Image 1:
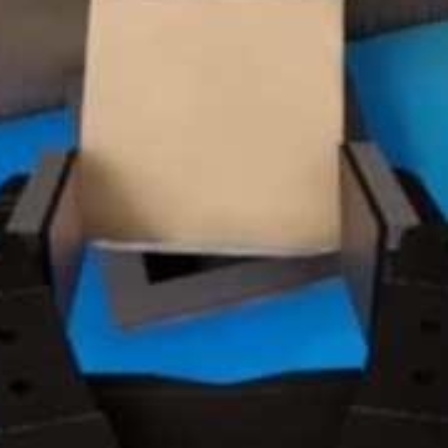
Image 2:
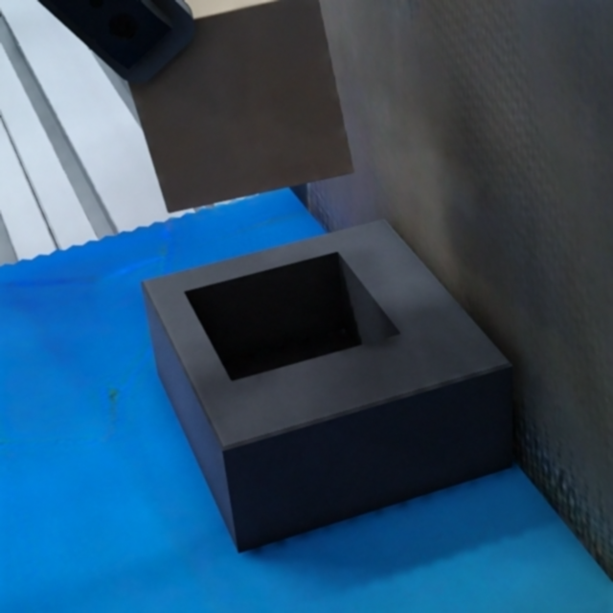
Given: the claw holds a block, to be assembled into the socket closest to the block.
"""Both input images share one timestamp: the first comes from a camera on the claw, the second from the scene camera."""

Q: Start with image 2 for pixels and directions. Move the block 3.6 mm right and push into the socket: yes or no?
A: No. Tilt the block's back end 7° right, pivoting on its leading end. Turn it 15° counterclockwise, as seen from its back end. Then make that move, and slide it straight in.
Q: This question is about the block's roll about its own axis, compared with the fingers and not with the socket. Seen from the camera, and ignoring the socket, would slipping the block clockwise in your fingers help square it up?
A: No
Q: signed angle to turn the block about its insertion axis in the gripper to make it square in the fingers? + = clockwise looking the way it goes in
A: -3°
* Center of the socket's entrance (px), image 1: x=210, y=185
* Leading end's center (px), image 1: x=211, y=152
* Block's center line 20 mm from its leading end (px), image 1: x=212, y=138
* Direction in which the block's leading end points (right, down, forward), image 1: [0.01, 0.25, 0.97]
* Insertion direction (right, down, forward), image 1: [0.00, 0.36, 0.93]
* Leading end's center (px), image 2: x=256, y=151
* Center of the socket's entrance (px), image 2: x=288, y=311
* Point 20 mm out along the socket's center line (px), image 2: x=281, y=253
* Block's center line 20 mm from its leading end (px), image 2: x=239, y=84
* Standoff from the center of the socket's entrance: 52.2 mm
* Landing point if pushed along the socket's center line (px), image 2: x=275, y=312
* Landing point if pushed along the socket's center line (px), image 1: x=209, y=197
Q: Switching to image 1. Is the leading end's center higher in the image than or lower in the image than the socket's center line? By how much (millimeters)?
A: 3.6 mm lower
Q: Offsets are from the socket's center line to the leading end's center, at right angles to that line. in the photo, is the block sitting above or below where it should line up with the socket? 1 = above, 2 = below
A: 2
